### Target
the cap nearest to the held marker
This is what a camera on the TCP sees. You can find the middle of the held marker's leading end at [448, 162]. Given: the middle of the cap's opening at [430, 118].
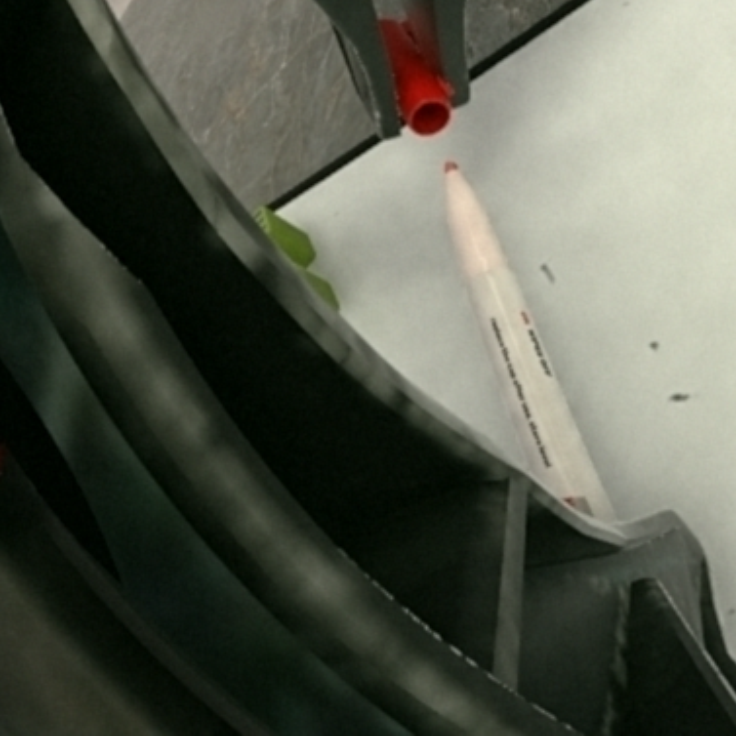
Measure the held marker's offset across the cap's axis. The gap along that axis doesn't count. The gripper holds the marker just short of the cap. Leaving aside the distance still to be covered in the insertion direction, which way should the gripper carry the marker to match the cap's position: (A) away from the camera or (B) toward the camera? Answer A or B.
B
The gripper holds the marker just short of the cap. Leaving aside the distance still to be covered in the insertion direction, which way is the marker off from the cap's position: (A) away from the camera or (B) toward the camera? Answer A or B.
A
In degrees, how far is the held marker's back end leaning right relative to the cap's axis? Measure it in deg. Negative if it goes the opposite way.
-8
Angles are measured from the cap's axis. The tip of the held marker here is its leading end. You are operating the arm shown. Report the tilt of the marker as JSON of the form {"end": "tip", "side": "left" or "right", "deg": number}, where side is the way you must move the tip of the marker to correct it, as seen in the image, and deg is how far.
{"end": "tip", "side": "left", "deg": 8}
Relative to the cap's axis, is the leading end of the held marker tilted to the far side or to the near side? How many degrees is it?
5 degrees to the near side
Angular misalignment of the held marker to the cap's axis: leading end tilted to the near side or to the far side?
Near side
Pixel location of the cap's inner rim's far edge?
[437, 131]
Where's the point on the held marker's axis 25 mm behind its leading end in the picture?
[479, 251]
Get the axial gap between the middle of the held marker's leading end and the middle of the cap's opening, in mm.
5.3
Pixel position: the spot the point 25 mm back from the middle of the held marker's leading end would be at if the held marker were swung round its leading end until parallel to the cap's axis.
[491, 237]
